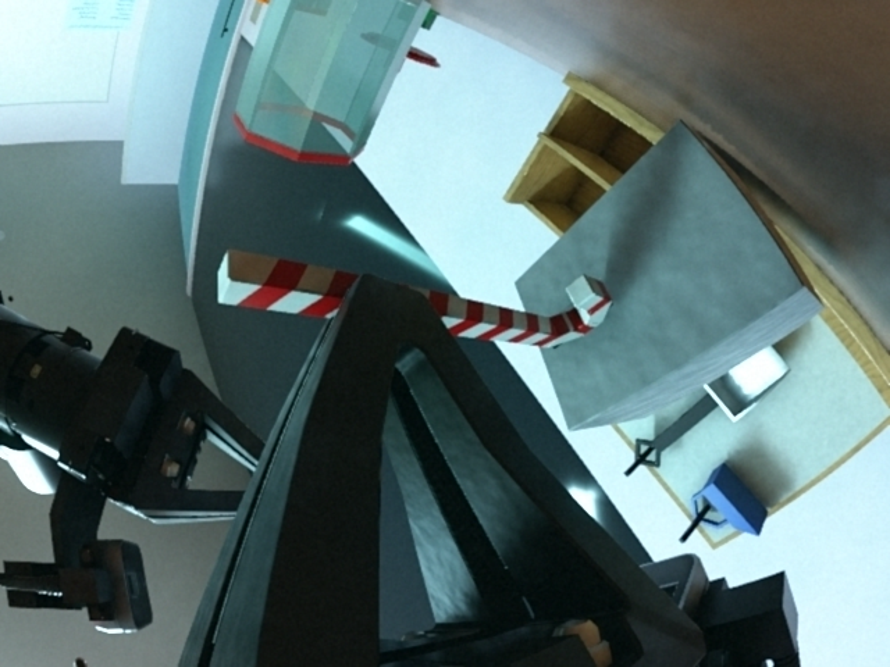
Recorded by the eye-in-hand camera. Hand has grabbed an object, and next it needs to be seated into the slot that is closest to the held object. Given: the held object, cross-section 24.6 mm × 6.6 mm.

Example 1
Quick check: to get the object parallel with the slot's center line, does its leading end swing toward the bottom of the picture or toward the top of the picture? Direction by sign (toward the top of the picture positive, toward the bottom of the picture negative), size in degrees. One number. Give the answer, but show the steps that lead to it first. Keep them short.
Leading end at (588, 319)
50 mm back along its center line: (471, 289)
If it were straight, that would be at (446, 302)
The difference has a component of 15.7 px toward the top of the picture
At about 4.7 px/mm, that's 15.7 / 4.7 = 3.3 mm
Its rear end leans asin(3.3 / 50) = 4° that way, so its leading end points toward the bottom of the picture
Final answer: 4
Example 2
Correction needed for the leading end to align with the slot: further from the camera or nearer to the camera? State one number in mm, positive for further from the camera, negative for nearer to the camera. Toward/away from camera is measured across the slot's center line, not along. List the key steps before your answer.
Leading end at (588, 319), slot at (576, 315)
Gap along the axis ≈ 5.7 mm
Pushed straight in, it lands at (599, 321)
Its miss has a component of 23.3 px nearer to the camera
Scale that way ≈ 2.5 px/mm
Offset = 23.3 / 2.5 = 9.3 mm
Final answer: 9.3
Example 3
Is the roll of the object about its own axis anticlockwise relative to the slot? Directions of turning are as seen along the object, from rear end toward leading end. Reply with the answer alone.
Yes
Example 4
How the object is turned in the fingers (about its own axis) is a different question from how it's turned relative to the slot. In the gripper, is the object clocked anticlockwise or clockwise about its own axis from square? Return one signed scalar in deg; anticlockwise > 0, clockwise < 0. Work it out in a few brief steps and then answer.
Across its leading end, its midline runs from (574, 329) to (602, 309)
Square in the fingers, that would run from (574, 329) to (602, 310)
So it's rolled about 2° anticlockwise
Final answer: 2
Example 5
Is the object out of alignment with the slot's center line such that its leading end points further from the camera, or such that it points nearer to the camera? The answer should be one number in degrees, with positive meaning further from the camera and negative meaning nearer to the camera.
9
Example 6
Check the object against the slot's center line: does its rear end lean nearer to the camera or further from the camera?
Nearer
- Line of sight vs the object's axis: 29 degrees
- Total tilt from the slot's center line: 9 degrees
